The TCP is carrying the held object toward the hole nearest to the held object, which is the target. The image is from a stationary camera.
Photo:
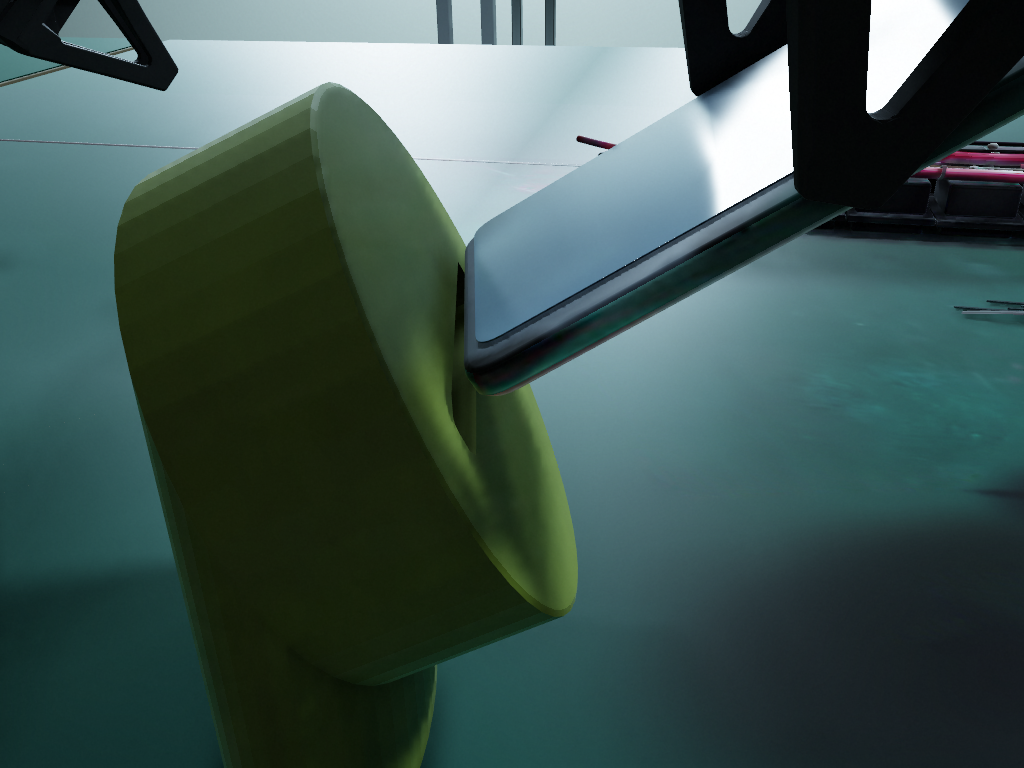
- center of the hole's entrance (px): (465, 345)
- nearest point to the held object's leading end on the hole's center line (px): (482, 337)
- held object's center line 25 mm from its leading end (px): (568, 256)
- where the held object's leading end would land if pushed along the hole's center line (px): (452, 320)
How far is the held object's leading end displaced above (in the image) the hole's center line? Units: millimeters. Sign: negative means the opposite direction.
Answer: 6
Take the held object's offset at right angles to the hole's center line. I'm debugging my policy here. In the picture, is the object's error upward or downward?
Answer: Upward
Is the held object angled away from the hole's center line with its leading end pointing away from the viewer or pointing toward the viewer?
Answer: away
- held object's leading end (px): (469, 312)
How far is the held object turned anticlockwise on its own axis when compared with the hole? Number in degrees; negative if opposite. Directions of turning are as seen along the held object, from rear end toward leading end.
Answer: 0
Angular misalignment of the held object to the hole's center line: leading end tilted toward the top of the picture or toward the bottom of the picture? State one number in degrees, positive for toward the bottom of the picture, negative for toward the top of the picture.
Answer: 5
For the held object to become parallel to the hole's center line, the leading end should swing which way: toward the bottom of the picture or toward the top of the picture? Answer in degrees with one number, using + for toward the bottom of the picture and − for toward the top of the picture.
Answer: -5
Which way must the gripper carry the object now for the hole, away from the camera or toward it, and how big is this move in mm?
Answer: Away from the camera, 2 mm.
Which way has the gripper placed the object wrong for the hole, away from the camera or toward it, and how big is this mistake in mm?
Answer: Toward the camera, 2 mm.
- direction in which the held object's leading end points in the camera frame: [-0.86, 0.47, 0.21]
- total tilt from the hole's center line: 5°
